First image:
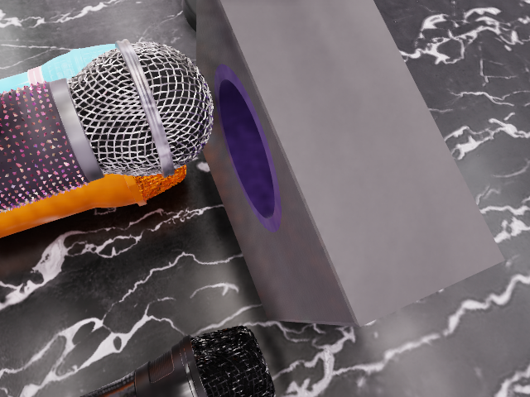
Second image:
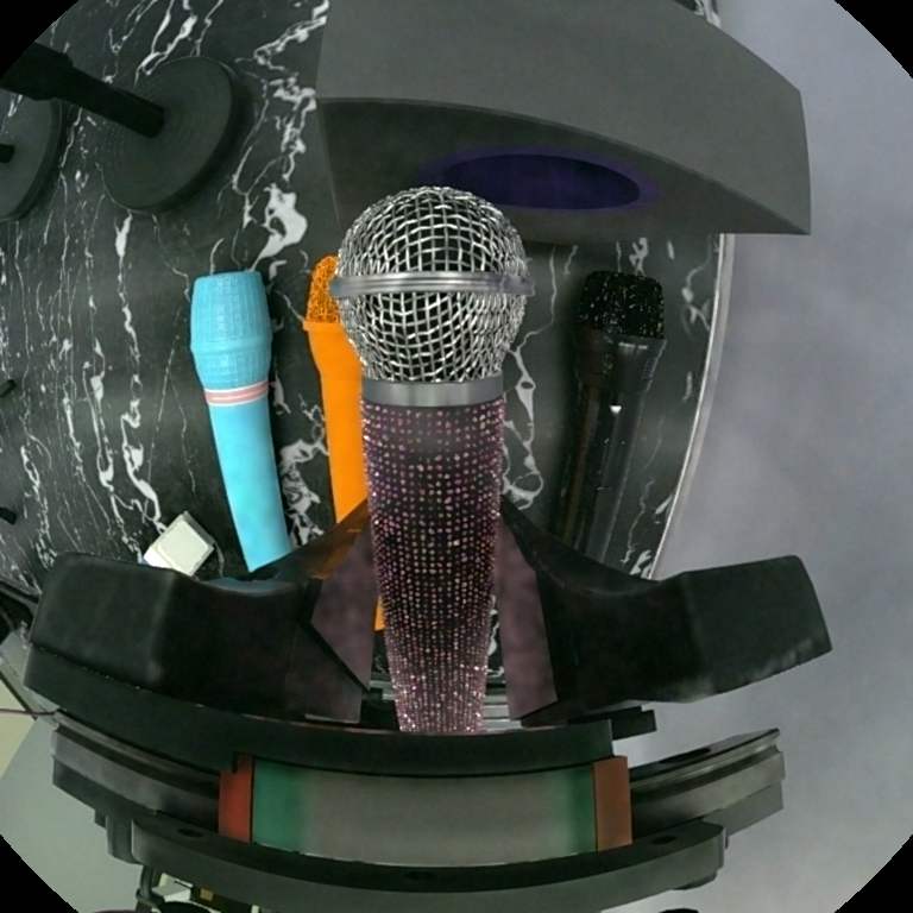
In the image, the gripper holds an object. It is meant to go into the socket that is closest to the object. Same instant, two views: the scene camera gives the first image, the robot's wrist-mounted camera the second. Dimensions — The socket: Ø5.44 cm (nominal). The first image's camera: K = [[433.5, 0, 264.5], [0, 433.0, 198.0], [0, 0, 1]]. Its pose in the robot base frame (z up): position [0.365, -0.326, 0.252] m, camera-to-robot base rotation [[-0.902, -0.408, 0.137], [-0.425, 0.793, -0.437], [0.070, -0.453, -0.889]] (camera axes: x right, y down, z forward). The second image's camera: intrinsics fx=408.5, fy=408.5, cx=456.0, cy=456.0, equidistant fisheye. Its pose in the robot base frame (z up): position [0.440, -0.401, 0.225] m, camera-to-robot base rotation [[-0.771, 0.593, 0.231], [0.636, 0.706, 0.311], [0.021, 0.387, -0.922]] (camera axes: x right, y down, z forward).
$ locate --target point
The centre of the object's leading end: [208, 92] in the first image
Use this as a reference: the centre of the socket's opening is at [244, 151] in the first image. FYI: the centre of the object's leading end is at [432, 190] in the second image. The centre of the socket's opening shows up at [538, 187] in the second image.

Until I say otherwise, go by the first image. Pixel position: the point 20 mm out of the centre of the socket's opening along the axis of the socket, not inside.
[194, 167]

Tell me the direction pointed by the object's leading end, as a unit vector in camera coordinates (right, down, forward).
[0.90, -0.34, 0.26]

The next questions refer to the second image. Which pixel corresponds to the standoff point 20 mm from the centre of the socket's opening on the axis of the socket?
[536, 256]

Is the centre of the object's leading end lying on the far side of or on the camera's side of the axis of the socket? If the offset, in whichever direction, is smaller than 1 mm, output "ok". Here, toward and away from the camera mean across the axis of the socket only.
camera's side

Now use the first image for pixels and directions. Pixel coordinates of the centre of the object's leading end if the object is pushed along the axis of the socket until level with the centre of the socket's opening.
[218, 90]

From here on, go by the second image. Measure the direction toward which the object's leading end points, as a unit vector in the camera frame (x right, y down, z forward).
[0.01, -0.93, -0.37]

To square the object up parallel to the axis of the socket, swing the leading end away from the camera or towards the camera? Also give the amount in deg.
1° towards

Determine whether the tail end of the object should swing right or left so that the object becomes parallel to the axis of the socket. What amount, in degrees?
1° left

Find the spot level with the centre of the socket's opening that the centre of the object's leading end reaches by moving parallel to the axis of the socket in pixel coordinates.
[432, 176]

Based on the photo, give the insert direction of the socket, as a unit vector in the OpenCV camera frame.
[0.03, -0.92, -0.39]

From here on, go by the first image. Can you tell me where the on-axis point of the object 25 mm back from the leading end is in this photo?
[147, 110]

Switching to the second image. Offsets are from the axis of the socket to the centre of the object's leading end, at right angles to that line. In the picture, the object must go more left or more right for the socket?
More right

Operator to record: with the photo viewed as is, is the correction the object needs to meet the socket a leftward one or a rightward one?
Rightward
